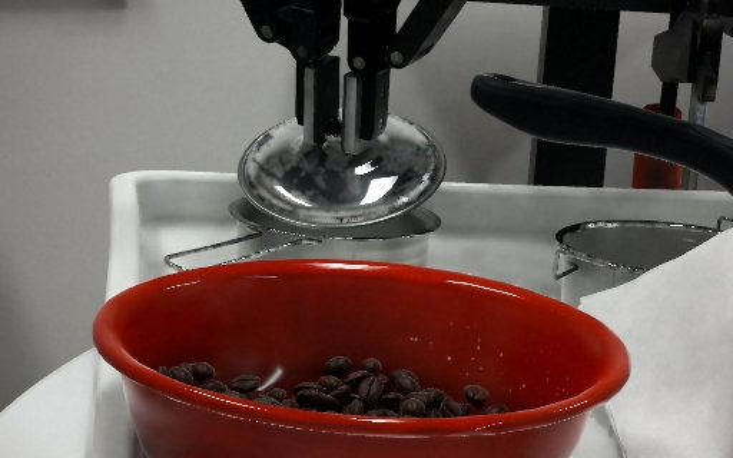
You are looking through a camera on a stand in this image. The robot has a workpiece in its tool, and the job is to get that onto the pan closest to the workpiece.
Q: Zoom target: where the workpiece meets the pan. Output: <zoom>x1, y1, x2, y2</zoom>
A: <zoom>160, 0, 610, 450</zoom>
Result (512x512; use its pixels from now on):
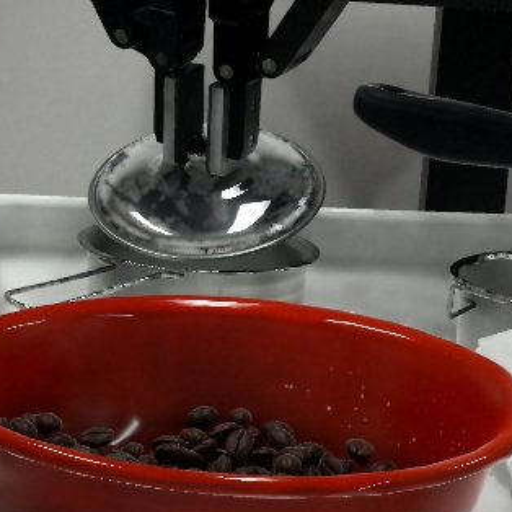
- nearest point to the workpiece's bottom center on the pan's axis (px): (201, 190)
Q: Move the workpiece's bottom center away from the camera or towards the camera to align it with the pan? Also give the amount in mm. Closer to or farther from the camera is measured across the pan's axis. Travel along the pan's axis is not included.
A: Unclear from this view: somewhere between 0 mm and 13 mm away. I'd look again from closer, or from another side.
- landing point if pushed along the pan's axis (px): (203, 245)
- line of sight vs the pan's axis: 77 degrees
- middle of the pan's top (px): (198, 242)
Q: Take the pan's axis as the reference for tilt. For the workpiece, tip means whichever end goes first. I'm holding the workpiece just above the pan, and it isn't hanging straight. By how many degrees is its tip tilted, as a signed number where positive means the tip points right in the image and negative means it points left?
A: 6°
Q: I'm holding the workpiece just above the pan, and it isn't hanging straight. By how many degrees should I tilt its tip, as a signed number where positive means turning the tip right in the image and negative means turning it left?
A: -6°
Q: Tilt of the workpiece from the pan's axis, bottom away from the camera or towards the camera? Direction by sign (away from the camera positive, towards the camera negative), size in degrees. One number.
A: 24
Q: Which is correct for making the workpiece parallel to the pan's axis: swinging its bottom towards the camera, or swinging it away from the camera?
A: towards
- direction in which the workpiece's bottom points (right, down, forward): [0.05, 0.80, 0.60]
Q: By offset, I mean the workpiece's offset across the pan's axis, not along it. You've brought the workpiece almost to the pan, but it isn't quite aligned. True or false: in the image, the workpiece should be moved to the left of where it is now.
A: True
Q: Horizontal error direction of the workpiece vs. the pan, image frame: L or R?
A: R
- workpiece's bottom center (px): (206, 192)
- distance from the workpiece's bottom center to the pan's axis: 5 mm
